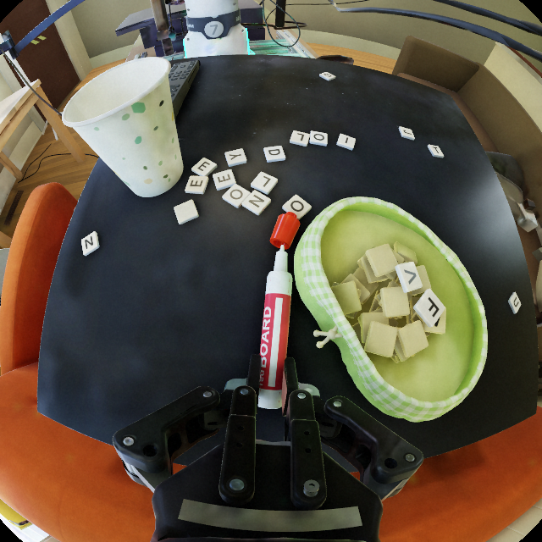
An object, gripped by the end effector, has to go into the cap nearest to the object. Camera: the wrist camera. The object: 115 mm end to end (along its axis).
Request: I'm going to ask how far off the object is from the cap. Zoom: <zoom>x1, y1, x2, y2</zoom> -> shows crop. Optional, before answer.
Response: <zoom>230, 210, 330, 310</zoom>
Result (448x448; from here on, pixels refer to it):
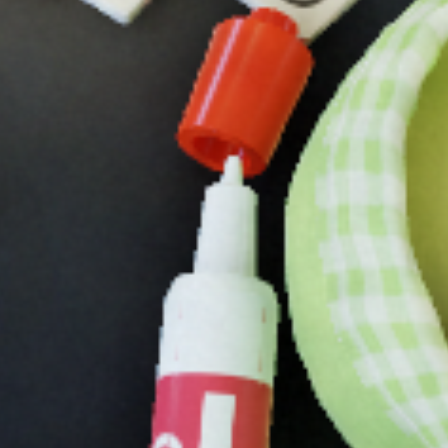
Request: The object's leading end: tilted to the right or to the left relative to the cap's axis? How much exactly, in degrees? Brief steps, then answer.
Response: Leading end at (234, 157)
30 mm back along its center line: (219, 334)
If it were straight, that would be at (167, 320)
The difference has a component of 53.4 px to the right
At about 6.4 px/mm, that's 53.4 / 6.4 = 8.3 mm
Its rear end leans asin(8.3 / 30) = 16° that way, so its leading end points to the left
Answer: Left, 16°
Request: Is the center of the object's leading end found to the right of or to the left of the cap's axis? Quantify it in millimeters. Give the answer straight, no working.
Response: Right, 2.4 mm
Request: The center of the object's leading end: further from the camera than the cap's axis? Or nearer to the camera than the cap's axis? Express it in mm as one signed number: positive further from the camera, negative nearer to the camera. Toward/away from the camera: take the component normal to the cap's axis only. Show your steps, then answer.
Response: Leading end at (234, 157), cap at (220, 152)
Gap along the axis ≈ 3.0 mm
Pushed straight in, it lands at (240, 142)
Its miss has a component of 16.6 px nearer to the camera
Scale that way ≈ 2.47 px/mm
Offset = 16.6 / 2.47 = 6.7 mm
Answer: -6.7
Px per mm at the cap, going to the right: 5.8
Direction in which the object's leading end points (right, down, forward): [0.09, -0.95, 0.29]
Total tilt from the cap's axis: 16°
